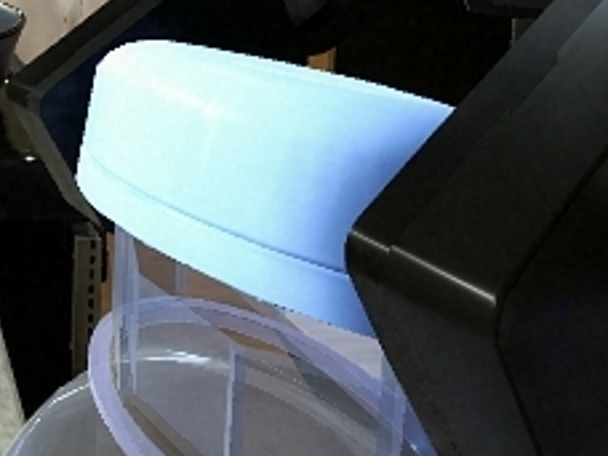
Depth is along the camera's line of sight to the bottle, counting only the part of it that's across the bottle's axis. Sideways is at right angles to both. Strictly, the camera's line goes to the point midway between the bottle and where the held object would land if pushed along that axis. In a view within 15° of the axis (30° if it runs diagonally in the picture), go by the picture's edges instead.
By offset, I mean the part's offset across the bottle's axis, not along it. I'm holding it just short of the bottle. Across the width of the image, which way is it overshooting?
To the left.
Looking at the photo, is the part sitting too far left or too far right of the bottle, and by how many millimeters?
Too far left, 0.9 mm
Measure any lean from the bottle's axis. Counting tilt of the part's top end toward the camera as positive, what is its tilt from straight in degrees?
-12°
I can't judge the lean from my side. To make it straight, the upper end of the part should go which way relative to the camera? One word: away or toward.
toward
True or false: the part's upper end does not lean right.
false
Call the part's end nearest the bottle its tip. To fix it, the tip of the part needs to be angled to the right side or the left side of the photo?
It needs to be angled to the right side.
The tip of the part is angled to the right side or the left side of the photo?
It is angled to the left side.
